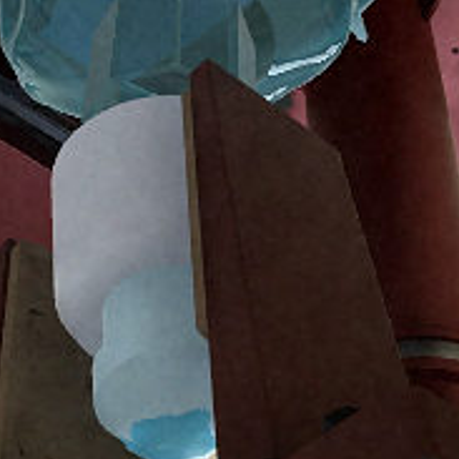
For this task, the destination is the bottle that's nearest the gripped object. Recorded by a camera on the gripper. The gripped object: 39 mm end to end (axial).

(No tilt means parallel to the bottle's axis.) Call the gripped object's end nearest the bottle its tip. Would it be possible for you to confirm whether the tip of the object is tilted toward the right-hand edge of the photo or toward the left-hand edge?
It is tilted toward the left-hand edge.
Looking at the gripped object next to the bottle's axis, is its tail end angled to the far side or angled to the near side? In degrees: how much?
1.9° to the near side
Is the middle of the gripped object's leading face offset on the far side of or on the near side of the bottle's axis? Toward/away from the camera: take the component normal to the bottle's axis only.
Near side
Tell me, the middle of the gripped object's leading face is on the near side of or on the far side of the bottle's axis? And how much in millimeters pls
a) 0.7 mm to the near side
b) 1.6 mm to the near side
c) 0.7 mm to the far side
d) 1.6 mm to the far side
b
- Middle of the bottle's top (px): [169, 129]
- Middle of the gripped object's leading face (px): [163, 180]
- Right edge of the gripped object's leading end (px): [274, 177]
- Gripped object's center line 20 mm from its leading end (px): [176, 293]
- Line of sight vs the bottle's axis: 44.2°
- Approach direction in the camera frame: [0.06, -0.65, 0.76]
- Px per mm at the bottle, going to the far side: 4.9
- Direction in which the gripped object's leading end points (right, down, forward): [-0.07, -0.63, 0.78]
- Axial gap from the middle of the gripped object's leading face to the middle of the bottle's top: 11.8 mm
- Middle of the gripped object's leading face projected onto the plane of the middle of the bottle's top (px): [167, 121]
